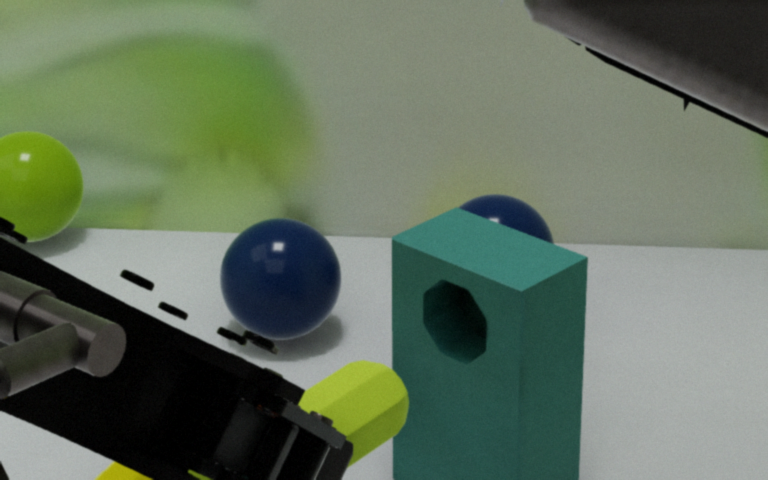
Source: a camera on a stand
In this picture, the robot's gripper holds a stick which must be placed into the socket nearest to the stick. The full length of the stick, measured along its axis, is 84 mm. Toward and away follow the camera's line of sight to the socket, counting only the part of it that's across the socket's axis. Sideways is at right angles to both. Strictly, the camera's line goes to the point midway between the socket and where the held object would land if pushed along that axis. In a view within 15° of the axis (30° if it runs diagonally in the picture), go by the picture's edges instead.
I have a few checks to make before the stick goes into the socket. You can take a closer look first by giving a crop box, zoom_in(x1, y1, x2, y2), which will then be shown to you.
zoom_in(330, 200, 610, 480)
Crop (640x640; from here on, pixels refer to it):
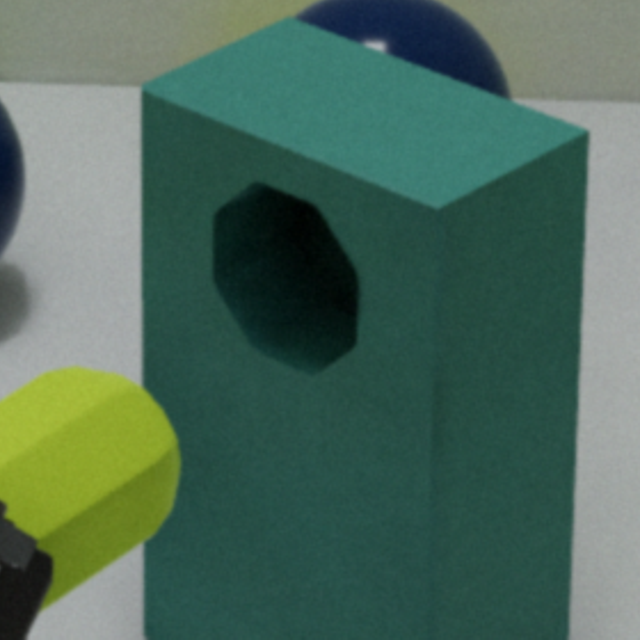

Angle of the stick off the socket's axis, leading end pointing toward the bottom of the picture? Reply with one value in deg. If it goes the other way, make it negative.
-4

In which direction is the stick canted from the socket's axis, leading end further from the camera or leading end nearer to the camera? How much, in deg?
further, 2°

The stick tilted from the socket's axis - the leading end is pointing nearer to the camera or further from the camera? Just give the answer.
further

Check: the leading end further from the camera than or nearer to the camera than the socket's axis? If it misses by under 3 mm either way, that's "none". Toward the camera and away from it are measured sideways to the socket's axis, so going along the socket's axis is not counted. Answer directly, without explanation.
none

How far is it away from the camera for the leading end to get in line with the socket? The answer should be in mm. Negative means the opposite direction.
0.5

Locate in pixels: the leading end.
(127, 436)

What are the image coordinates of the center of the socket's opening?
(284, 278)

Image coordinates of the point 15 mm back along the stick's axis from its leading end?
(27, 501)

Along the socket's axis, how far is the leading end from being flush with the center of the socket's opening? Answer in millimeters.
28.1 mm

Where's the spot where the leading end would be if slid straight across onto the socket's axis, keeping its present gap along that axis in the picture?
(93, 377)

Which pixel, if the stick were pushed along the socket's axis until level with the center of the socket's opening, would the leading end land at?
(317, 334)

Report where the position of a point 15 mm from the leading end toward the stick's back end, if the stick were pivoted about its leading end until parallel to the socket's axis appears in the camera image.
(19, 493)
